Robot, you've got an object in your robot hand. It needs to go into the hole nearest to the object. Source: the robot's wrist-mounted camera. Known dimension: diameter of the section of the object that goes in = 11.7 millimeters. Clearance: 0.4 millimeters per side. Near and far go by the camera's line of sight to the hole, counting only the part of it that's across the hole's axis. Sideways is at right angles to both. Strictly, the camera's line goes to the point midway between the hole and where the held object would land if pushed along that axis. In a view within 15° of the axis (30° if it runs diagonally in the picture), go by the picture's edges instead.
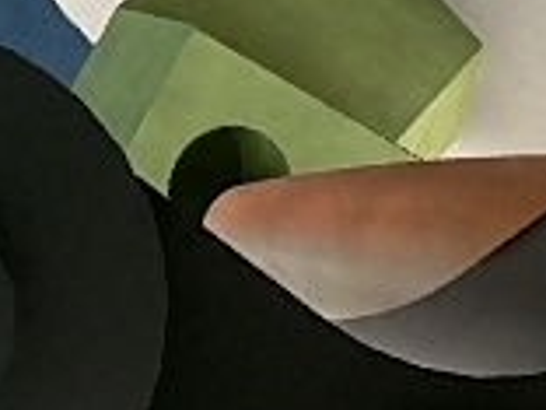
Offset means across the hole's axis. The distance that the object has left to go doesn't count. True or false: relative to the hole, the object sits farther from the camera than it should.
False
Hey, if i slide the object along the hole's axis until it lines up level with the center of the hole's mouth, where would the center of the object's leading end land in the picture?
(208, 215)
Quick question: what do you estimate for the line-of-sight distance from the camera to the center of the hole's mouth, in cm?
20.5 cm
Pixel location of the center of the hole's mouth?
(230, 189)
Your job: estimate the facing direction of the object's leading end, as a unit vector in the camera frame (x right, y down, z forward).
[-0.33, 0.05, 0.94]
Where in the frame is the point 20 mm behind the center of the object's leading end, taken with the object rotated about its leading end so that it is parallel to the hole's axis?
(314, 273)
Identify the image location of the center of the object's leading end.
(244, 235)
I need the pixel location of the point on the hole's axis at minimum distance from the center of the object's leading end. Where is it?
(268, 207)
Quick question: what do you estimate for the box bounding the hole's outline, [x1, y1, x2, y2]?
[168, 125, 291, 253]
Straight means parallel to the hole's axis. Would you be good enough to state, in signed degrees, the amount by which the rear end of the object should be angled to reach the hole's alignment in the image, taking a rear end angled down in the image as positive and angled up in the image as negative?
+6°
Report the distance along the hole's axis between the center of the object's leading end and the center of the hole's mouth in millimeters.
12.2 mm
